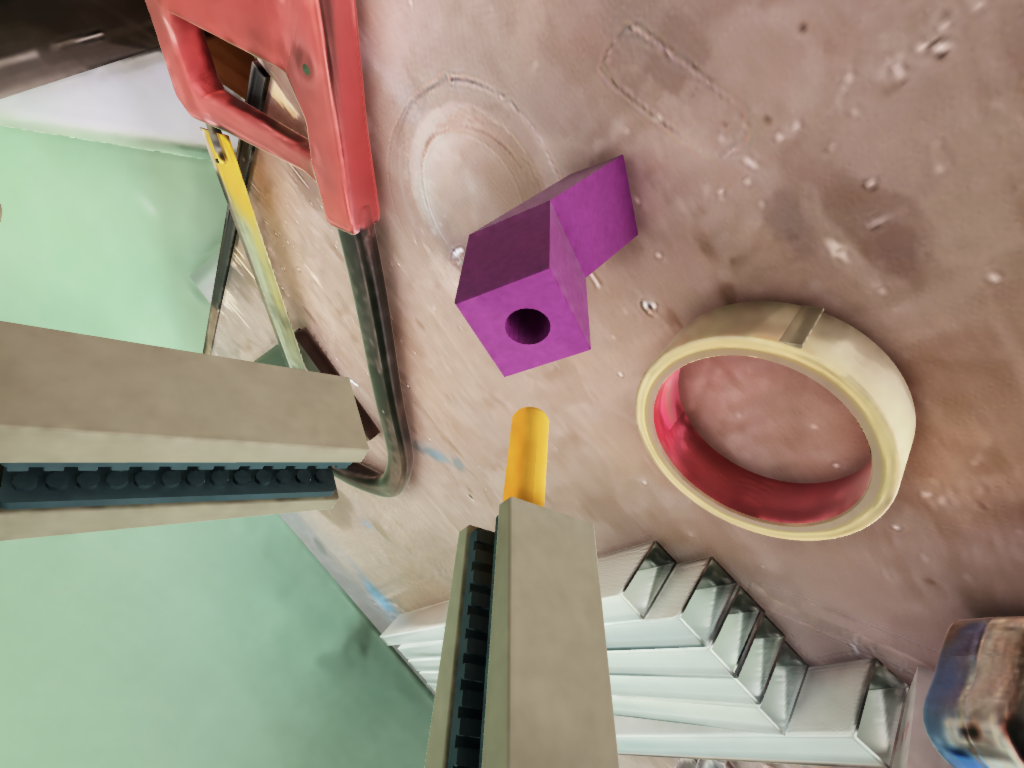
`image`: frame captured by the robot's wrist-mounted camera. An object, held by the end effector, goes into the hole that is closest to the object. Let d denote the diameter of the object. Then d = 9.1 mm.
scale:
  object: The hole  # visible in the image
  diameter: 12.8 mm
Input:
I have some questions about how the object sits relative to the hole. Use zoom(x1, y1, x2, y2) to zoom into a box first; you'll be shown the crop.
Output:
zoom(400, 270, 670, 540)
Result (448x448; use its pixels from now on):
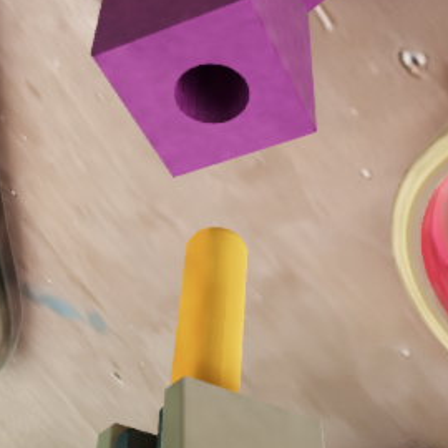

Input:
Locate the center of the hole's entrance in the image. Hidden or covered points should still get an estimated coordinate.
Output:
(211, 94)

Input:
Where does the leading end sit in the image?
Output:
(217, 236)

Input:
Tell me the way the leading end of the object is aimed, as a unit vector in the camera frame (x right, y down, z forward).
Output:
[0.09, -0.76, 0.65]

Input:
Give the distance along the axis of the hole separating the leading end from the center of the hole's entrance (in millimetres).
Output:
29.7 mm

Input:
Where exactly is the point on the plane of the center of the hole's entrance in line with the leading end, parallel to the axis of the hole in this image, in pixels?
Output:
(222, 109)

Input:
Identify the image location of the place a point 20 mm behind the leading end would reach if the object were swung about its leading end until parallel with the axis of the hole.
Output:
(213, 346)

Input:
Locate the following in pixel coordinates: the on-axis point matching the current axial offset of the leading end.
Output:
(204, 221)

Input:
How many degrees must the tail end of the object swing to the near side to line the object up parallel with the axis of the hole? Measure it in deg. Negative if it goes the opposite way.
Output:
5

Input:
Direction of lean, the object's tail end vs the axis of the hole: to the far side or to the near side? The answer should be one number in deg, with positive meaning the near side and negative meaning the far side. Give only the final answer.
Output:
-5

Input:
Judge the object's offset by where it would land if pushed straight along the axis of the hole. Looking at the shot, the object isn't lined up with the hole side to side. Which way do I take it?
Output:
Left

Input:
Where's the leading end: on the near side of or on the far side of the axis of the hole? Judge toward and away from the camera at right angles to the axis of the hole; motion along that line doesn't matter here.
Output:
Far side

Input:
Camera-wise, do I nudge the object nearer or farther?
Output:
nearer

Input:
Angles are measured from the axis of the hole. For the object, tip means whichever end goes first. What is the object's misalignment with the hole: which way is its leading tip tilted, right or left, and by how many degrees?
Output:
Right, 2 degrees

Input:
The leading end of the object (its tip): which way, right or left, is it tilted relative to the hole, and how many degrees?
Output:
Right, 2°

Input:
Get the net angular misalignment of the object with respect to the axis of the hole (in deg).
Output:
5°
